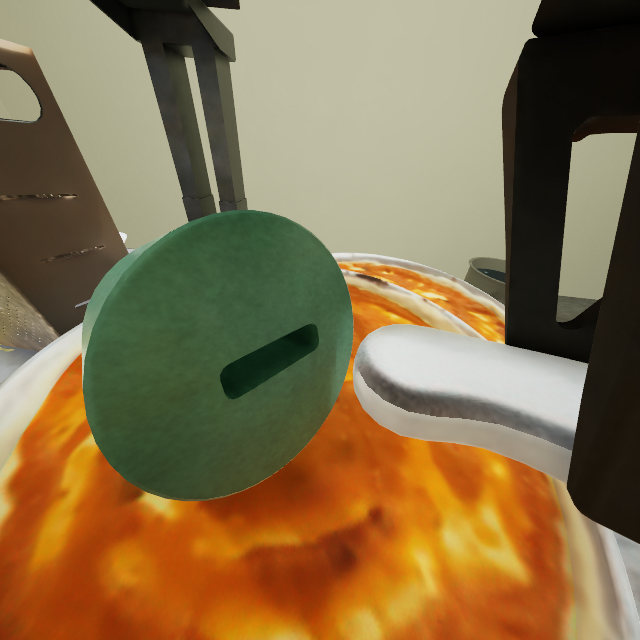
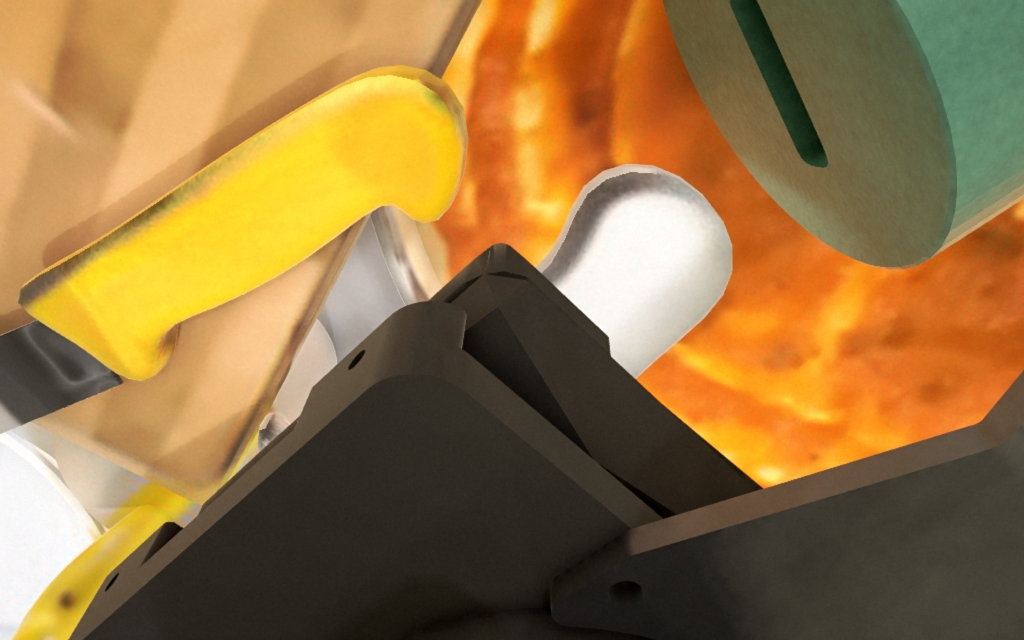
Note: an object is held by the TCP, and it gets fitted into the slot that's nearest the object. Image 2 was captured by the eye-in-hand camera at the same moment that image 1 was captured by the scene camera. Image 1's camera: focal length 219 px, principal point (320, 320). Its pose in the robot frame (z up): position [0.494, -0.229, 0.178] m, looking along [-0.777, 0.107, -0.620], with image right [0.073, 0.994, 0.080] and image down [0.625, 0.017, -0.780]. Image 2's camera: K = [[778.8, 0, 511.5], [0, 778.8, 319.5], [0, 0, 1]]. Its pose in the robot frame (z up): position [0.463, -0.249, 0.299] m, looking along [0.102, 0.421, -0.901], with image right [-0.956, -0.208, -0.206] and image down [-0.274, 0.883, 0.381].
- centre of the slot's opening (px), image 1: (278, 355)
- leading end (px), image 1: (360, 350)
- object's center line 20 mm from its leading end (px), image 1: (427, 372)
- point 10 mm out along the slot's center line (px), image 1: (297, 363)
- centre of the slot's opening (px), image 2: (779, 82)
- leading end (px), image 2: (709, 202)
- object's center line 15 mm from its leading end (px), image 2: (654, 247)
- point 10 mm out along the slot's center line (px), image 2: (740, 108)
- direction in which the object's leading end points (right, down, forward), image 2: [0.74, -0.62, -0.26]
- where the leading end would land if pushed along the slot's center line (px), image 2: (810, 137)
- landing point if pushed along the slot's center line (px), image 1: (304, 335)

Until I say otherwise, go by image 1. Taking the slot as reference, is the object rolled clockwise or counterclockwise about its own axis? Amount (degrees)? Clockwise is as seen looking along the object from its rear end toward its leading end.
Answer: 1° counterclockwise

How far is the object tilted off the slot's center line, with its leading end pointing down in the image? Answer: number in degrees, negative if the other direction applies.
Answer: -2

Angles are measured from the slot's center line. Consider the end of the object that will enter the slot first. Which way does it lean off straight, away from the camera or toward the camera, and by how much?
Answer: Toward the camera, 16°

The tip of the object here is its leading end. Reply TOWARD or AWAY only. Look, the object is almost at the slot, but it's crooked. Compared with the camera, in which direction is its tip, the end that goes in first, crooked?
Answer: TOWARD

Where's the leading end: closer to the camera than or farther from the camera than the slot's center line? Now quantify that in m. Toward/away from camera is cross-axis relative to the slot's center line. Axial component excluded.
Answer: 0.0090 m farther

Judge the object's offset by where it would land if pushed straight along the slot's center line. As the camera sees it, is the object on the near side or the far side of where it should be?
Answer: the far side
